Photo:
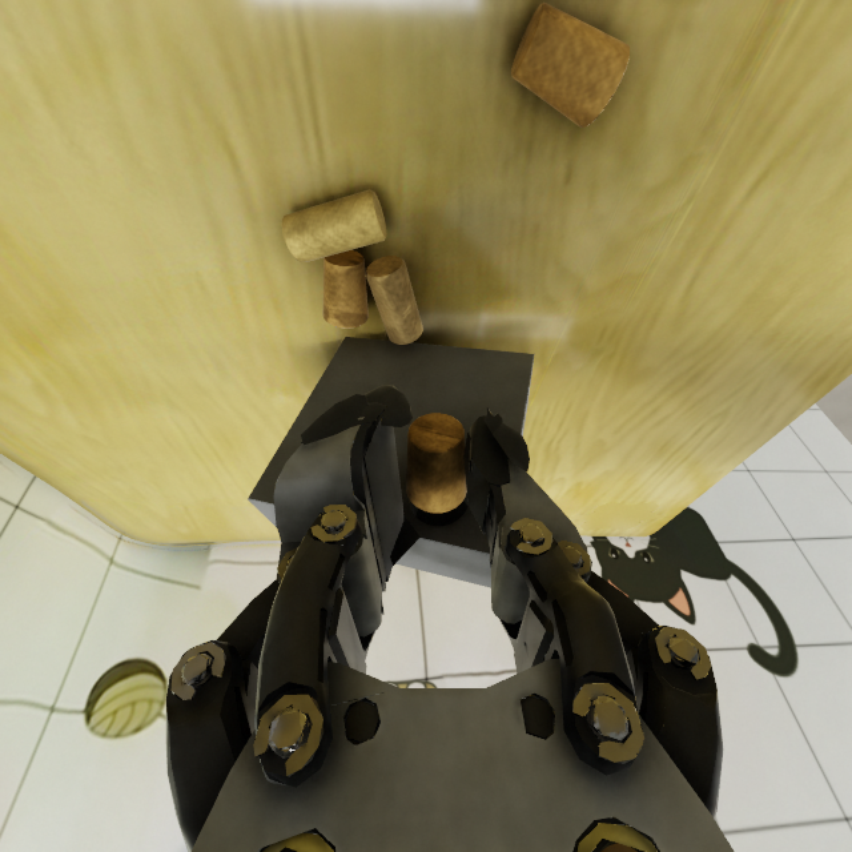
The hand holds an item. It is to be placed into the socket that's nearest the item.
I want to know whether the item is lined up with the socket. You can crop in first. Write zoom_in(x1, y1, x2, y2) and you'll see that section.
zoom_in(370, 400, 530, 560)
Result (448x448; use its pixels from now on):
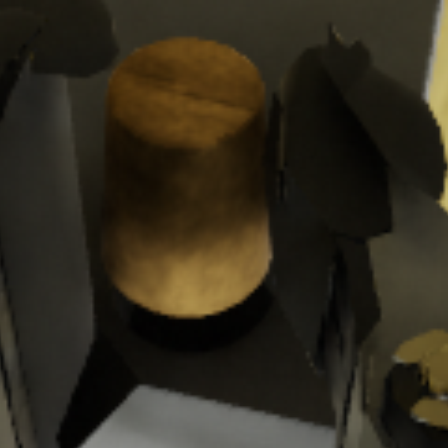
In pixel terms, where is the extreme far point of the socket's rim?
[179, 202]
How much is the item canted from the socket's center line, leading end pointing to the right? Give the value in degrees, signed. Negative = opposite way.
-6
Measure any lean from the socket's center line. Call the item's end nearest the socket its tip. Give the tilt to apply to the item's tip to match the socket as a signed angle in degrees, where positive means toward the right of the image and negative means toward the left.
+6°
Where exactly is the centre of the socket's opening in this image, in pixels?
[193, 273]
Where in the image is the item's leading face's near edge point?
[201, 319]
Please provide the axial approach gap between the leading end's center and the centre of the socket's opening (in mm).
7.9
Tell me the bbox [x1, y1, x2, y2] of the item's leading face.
[101, 180, 271, 319]
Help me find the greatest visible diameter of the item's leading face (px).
171
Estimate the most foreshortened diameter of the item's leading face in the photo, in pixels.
140
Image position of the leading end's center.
[186, 246]
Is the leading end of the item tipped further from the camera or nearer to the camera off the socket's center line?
nearer
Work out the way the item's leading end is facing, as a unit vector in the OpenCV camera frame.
[0.02, 0.70, 0.71]
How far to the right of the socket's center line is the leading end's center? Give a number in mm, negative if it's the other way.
-0.2
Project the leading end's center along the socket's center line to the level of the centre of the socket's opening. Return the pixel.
[191, 273]
